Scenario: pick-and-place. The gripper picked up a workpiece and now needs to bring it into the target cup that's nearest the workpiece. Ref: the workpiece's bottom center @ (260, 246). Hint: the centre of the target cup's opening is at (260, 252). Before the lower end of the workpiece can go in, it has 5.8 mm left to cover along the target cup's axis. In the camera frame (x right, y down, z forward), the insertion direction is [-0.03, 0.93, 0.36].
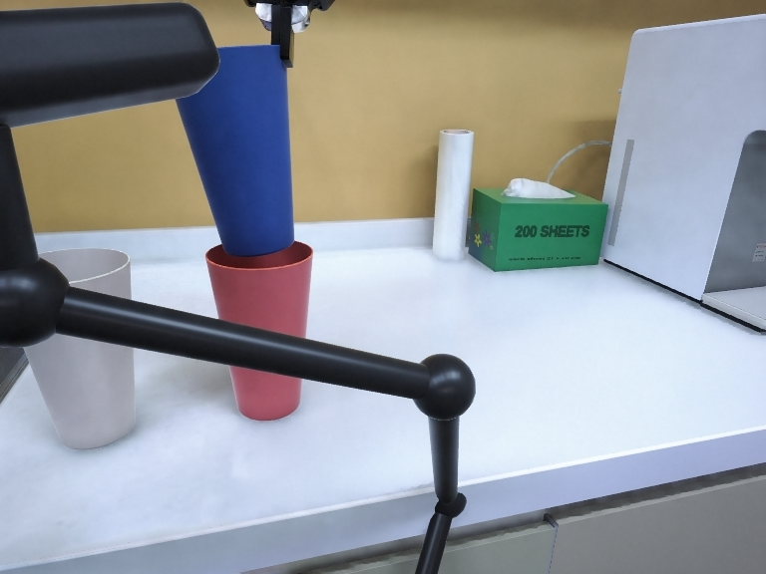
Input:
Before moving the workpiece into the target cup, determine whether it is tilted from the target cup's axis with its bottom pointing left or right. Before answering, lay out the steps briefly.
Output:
Bottom at (260, 246)
50 mm back along its center line: (249, 188)
If it were straight, that would be at (256, 188)
The difference has a component of 6.9 px left
At about 1.25 px/mm, that's 6.9 / 1.25 = 5.5 mm
Its rear end leans asin(5.5 / 50) = 6° that way, so its bottom points right
Answer: right
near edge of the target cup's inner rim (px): (261, 269)
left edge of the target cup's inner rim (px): (206, 254)
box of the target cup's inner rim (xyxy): [207, 238, 312, 269]
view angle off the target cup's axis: 73°
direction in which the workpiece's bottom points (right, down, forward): [0.08, 0.92, 0.39]
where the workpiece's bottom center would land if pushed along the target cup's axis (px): (260, 252)
